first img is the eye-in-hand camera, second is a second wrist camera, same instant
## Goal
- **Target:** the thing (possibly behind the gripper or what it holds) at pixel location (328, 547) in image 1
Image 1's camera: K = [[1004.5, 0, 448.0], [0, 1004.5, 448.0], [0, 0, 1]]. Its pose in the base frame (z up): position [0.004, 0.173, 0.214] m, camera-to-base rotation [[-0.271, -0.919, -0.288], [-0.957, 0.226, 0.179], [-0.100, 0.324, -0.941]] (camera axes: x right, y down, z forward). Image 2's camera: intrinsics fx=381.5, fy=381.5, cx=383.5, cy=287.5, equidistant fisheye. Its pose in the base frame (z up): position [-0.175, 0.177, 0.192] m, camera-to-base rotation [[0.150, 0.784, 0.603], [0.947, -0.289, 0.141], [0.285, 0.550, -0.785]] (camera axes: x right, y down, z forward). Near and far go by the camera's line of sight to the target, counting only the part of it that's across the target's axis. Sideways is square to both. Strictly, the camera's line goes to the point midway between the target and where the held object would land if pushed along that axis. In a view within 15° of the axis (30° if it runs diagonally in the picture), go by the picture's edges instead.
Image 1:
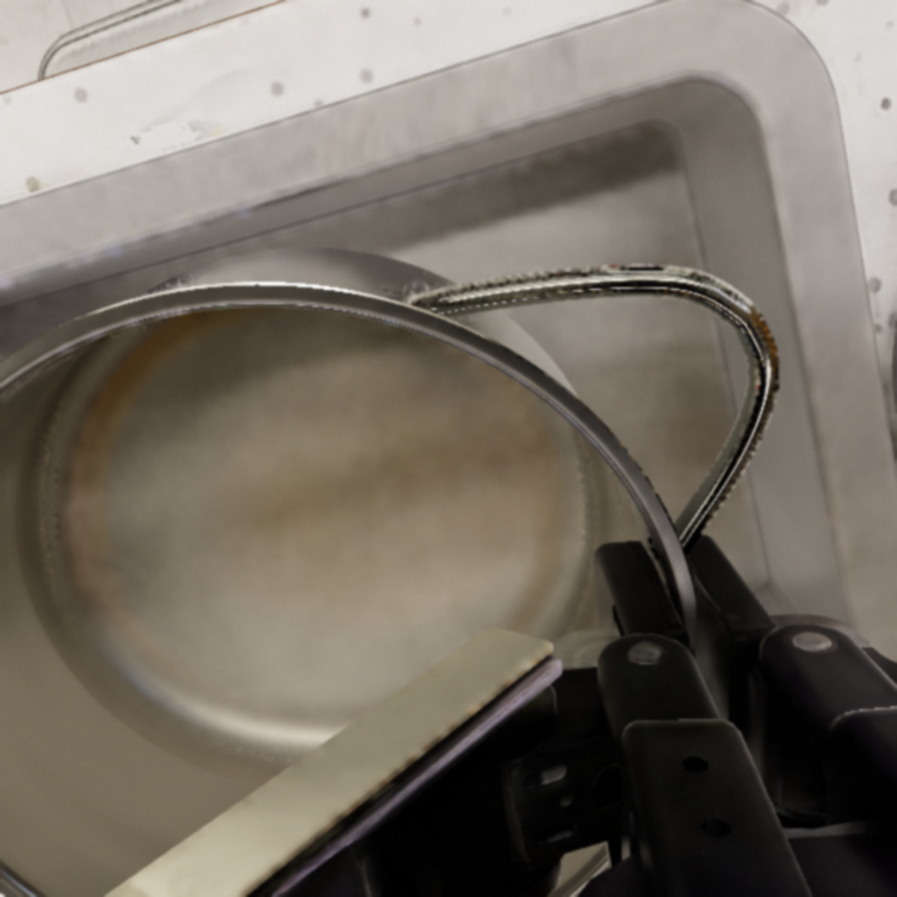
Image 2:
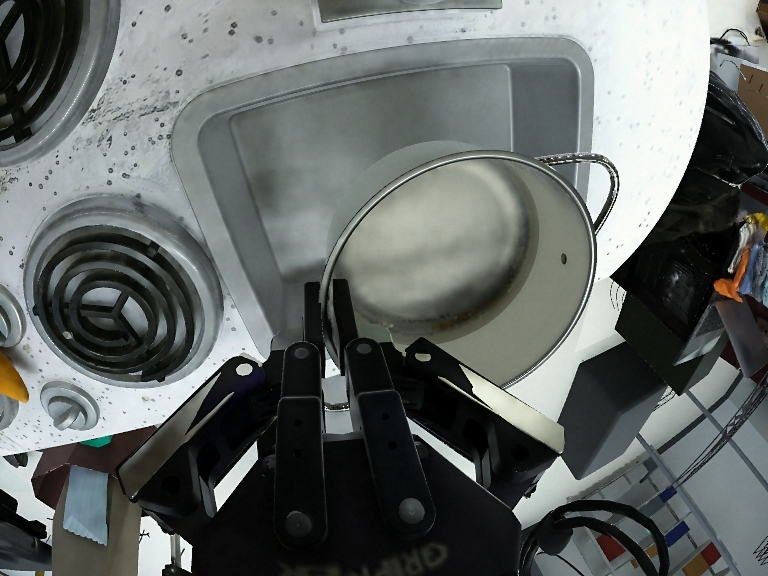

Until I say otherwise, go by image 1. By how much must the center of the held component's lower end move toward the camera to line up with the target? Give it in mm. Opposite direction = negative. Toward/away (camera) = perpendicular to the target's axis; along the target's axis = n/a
-16
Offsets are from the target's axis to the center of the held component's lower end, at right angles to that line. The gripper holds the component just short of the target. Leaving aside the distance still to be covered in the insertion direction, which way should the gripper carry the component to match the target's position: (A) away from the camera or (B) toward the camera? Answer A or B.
A
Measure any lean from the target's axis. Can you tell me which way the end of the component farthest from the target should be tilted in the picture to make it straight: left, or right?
Left
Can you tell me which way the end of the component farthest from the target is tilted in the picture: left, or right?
Right
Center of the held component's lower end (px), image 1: (325, 519)
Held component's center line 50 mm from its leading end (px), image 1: (296, 651)
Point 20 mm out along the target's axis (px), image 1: (308, 585)
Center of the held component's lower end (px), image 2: (432, 244)
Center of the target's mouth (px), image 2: (430, 205)
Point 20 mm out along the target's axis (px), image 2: (445, 219)
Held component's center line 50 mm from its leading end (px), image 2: (464, 290)
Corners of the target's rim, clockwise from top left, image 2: (191, 124), (580, 58), (566, 264), (284, 357)
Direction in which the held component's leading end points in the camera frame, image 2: [-0.18, -0.51, 0.84]
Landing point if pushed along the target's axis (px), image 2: (420, 229)
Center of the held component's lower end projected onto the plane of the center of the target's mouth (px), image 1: (343, 486)
